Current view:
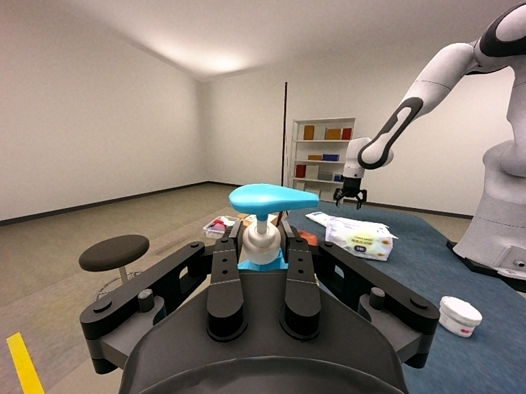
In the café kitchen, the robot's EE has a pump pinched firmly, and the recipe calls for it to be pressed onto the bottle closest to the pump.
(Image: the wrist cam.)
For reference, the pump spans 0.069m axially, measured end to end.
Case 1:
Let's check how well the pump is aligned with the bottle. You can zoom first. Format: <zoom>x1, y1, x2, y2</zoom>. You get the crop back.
<zoom>180, 140, 340, 300</zoom>
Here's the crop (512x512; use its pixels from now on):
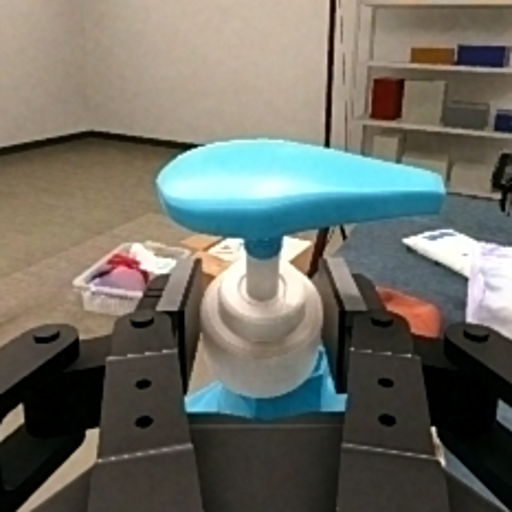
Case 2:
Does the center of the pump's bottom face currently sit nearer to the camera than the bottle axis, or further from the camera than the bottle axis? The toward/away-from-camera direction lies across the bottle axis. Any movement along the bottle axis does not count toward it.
Nearer
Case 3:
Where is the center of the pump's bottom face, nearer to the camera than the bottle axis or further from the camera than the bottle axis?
Nearer
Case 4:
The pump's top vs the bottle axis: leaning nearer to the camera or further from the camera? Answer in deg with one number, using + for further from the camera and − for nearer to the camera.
-24
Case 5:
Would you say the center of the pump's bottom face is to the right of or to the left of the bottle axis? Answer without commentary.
Left
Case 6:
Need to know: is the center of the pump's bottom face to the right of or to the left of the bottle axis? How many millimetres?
7.9 mm left
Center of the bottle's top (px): [285, 354]
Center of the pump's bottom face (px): [261, 342]
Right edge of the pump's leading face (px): [319, 345]
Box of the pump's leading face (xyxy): [203, 296, 319, 397]
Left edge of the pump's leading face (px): [203, 339]
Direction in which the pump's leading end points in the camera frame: [-0.02, 0.77, 0.64]
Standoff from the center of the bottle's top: 13.4 mm
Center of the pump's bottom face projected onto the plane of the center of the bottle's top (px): [259, 380]
